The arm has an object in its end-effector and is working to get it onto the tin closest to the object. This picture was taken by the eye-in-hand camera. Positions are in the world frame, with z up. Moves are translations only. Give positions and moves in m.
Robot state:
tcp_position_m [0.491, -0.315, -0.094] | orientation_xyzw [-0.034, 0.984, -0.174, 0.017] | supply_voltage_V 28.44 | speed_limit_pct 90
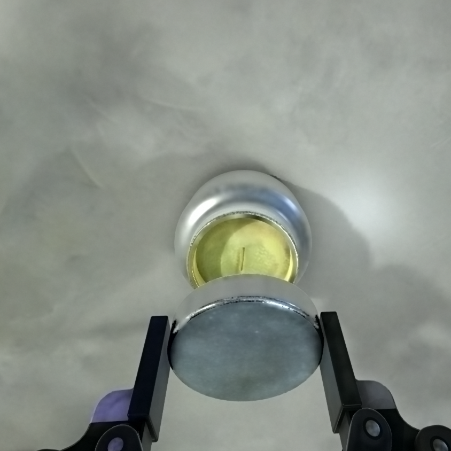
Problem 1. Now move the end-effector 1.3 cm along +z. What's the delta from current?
[0.000, 0.000, 0.013]
